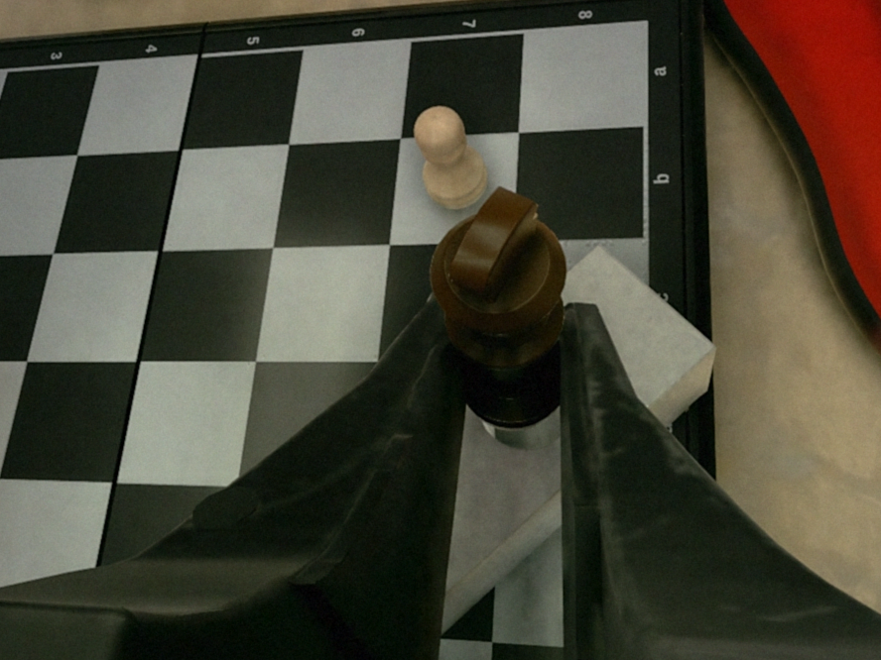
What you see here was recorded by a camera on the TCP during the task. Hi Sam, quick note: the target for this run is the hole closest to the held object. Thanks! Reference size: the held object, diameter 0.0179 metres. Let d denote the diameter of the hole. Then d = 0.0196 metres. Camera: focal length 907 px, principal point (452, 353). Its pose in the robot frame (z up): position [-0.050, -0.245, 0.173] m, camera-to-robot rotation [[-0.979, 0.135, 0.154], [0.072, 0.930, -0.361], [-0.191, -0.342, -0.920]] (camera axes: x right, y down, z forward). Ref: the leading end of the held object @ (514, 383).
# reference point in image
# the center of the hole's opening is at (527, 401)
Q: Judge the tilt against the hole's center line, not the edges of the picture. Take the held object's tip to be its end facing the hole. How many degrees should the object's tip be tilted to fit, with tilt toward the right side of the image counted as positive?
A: 4.6°
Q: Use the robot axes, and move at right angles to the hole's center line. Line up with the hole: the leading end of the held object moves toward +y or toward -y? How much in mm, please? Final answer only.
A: 5.2 mm -y
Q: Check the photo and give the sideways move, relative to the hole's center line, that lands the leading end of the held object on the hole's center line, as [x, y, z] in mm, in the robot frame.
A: [0.4, -5.2, 0.0]
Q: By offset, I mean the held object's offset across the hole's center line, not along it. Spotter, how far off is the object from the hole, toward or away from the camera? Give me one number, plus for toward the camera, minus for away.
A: +5.1 mm
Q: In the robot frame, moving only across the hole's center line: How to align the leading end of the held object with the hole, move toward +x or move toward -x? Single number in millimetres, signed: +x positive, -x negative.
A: 0.4
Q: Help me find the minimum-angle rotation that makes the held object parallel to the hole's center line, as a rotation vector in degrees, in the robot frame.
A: [0, 5, 0]
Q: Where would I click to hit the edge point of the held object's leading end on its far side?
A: (496, 338)
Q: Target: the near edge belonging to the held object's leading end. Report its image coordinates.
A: (532, 429)
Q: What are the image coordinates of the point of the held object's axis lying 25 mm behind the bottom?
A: (506, 327)
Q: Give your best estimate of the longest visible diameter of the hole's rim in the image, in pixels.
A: 99
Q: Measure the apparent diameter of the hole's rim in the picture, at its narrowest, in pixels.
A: 94
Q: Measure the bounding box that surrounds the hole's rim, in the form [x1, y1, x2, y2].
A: [478, 354, 576, 448]
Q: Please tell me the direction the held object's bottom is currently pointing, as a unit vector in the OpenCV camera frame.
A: [0.11, 0.35, 0.93]
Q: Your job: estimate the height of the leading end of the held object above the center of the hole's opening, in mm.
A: 26.9
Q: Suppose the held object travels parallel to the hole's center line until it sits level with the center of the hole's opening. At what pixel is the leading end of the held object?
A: (531, 425)
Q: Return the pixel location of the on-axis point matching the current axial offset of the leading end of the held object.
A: (508, 354)
